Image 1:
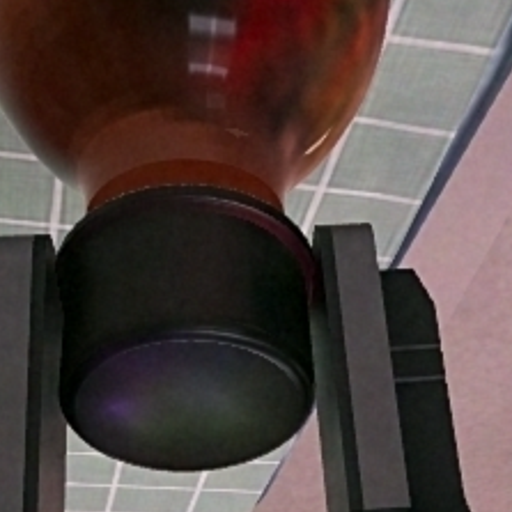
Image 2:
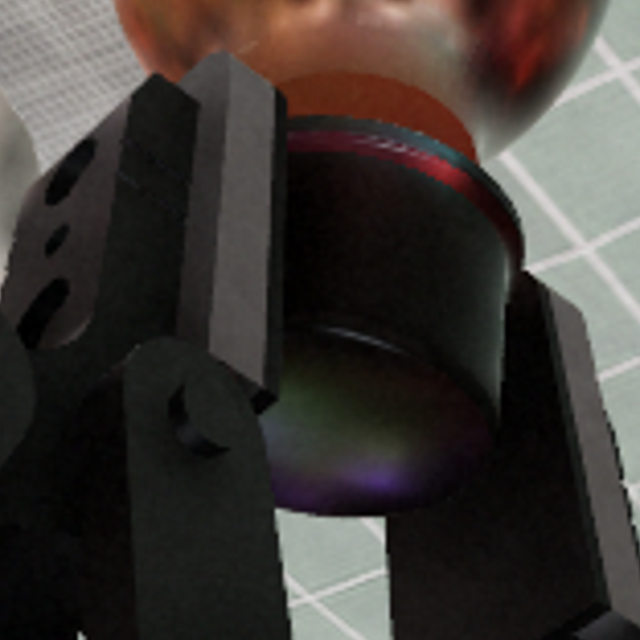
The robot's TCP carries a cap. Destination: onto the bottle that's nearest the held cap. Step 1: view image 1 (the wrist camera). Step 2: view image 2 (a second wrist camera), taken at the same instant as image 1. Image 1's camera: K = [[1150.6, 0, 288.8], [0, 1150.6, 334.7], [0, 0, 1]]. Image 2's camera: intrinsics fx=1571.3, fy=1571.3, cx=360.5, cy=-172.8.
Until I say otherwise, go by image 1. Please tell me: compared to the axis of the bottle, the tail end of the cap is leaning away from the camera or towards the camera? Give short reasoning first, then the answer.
If it were straight, the cap would be seen about 56° from end-on
It's seen about 48° from end-on
Its tail end leans 56 - 48 = 8° towards the camera, so its leading end points away from the camera
Final answer: Towards

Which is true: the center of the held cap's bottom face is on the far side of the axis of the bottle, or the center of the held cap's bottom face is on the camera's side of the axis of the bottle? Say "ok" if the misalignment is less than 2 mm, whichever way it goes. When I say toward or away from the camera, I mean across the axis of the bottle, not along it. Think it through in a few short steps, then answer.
Image 1: leading end at (187,276), bottle at (186,223)
Image 2: leading end at (347,231), bottle at (346,170)
Let g be the gap along the axis, d the offset away from image 1's camera, and s the offset to the right in image 1
s ≈ 0.0 mm
In image 1 it looks 6.8 mm out along the axis: 0.8 g + 0.6 d = 6.8
In image 2 it looks 5.6 mm out along the axis: 0.71 g - 0.52 d - 0.47 s = 5.6
Solving: g = 8.2 mm, d = 0.4 mm
Final answer: ok

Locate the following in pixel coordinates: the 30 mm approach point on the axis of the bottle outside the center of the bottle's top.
(191,426)

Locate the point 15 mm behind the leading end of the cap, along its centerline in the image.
(188,369)

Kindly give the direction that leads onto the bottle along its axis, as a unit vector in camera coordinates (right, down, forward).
[-0.07, -0.85, 0.52]

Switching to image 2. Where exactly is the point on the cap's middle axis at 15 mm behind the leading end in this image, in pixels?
(326,372)

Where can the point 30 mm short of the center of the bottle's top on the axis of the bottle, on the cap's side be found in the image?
(331,433)

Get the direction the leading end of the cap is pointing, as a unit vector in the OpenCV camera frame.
[0.12, -0.62, 0.77]

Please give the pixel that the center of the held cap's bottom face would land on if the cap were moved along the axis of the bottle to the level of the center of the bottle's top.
(350,168)

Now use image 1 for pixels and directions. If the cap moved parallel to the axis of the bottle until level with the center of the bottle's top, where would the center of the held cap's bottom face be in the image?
(185,226)

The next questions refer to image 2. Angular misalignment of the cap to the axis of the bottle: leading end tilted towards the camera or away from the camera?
Towards

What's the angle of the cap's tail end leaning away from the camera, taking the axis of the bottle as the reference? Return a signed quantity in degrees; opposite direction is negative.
6
